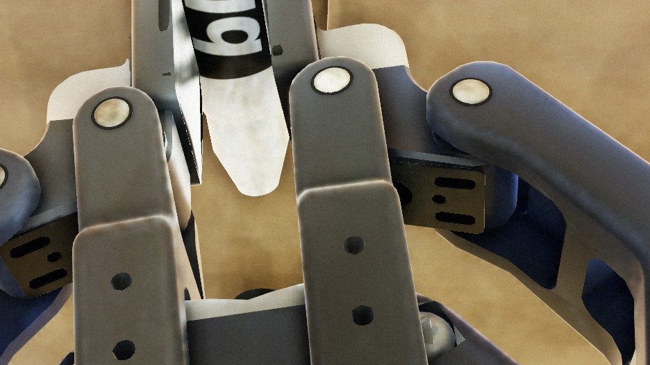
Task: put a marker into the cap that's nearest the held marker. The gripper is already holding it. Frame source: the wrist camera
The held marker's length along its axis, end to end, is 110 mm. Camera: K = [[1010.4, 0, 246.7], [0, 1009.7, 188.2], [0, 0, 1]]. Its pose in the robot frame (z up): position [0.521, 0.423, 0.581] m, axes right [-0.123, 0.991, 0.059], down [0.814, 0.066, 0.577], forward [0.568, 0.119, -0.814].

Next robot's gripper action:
Tilt the marker's tail end 10.3° right and 2.2° away from the camera, pivoting on its leading end. Move the marker 2.5 mm right and 2.6 mm away from the camera. Then slide it straight in.

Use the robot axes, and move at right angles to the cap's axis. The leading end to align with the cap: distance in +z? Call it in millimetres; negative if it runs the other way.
-2.3

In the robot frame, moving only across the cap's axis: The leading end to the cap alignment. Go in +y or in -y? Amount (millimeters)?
+y, 2.8 mm

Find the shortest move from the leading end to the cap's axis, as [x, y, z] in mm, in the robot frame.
[-0.2, 2.8, -2.3]

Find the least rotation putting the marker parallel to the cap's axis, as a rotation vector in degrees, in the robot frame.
[0, -1, -10]
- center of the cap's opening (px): (263, 311)
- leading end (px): (258, 183)
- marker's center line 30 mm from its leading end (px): (234, 46)
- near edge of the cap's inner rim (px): (262, 335)
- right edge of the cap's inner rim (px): (298, 313)
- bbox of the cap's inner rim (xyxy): [229, 289, 297, 335]
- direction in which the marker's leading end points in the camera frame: [0.15, 0.79, 0.59]
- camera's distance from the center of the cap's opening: 21.8 cm
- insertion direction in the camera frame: [-0.03, 0.82, 0.57]
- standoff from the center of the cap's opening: 35.1 mm
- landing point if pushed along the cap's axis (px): (251, 319)
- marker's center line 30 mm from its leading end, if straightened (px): (265, 42)
